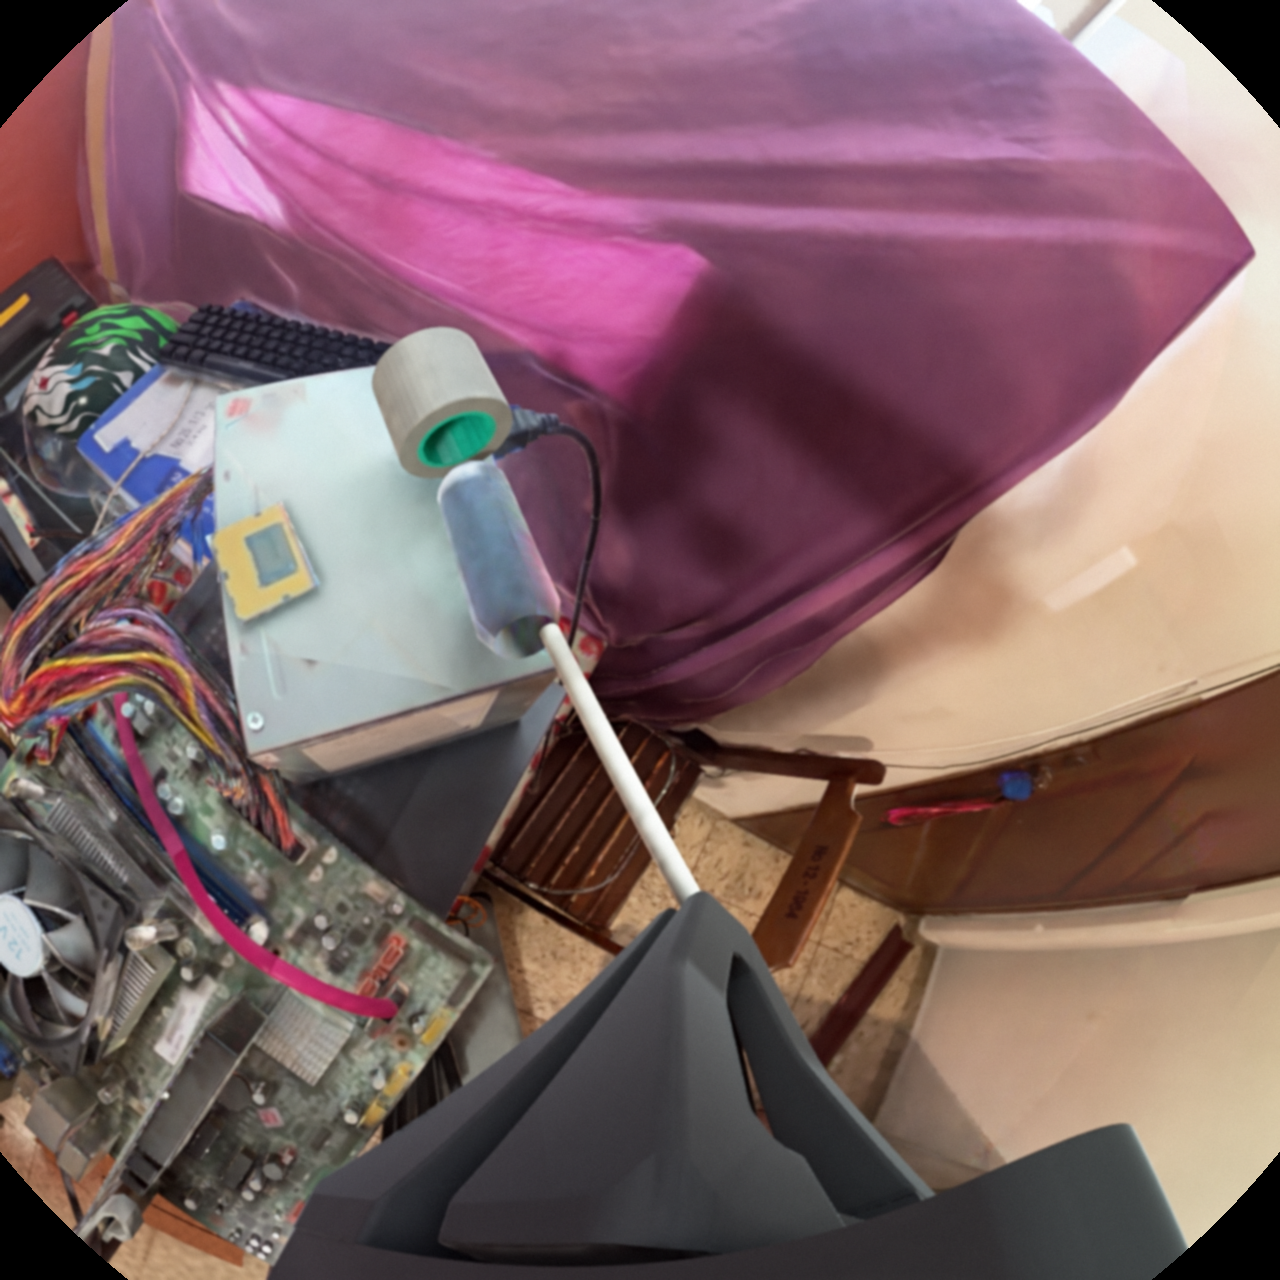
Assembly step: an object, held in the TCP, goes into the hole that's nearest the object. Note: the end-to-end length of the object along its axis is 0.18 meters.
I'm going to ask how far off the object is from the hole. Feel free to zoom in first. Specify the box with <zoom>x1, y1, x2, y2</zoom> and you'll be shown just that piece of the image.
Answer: <zoom>330, 410, 660, 740</zoom>
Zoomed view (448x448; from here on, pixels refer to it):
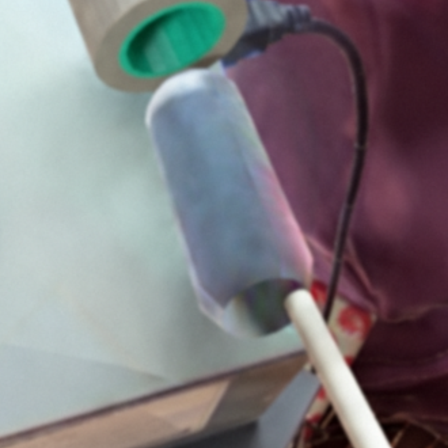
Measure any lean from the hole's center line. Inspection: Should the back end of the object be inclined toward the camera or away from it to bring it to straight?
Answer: The back end should be inclined 22° away from the camera.
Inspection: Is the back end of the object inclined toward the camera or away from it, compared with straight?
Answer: The back end is inclined 22° toward the camera.
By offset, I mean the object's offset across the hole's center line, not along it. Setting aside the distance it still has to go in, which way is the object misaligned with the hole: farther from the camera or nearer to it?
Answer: Farther
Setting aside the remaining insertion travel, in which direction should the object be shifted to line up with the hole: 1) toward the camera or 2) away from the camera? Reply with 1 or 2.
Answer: 1
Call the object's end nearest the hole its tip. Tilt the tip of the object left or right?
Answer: Left
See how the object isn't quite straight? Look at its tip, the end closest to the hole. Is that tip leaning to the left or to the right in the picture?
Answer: Right
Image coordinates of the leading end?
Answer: [189, 99]
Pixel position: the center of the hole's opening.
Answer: [172, 41]
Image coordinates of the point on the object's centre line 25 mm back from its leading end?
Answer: [216, 167]
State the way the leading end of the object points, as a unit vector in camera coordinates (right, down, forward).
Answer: [-0.42, -0.75, 0.51]
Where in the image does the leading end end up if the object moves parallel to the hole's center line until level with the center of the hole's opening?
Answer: [168, 54]
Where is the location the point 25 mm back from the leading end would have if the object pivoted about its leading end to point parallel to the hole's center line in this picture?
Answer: [232, 188]
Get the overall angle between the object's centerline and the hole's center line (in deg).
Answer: 22
